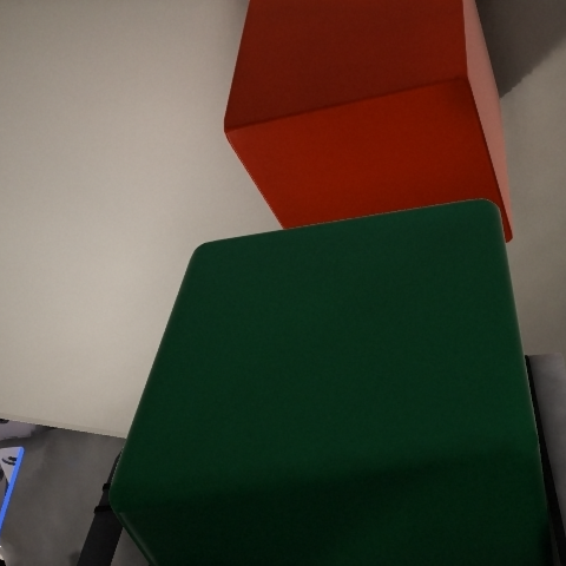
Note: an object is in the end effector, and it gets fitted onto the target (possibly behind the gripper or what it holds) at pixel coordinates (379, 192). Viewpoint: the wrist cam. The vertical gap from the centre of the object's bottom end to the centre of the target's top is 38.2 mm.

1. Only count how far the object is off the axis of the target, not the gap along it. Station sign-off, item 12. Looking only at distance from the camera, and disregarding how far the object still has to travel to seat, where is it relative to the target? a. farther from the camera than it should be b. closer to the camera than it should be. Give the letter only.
b

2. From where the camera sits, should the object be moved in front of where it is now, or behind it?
behind

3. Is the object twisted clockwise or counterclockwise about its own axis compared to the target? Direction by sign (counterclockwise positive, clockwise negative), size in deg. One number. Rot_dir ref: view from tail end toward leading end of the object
-6

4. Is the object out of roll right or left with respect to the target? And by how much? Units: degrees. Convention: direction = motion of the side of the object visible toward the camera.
Right, 6°

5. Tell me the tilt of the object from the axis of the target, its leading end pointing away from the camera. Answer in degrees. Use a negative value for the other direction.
14

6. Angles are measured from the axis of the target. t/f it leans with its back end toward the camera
true

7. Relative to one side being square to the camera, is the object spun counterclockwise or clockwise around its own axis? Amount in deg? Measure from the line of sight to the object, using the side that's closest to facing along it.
Counterclockwise, 13°

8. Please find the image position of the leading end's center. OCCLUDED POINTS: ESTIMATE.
[375, 332]

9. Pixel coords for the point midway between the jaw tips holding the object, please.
[375, 398]

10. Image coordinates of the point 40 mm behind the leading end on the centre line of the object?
[368, 526]

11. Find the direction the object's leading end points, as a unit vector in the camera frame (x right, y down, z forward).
[-0.04, -0.62, 0.78]

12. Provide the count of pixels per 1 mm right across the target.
4.8

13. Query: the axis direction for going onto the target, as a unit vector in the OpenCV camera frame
[-0.02, -0.79, 0.61]

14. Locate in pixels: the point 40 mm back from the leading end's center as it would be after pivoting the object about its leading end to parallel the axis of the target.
[367, 558]

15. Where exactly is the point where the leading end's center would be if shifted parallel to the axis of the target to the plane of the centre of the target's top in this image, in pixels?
[381, 179]
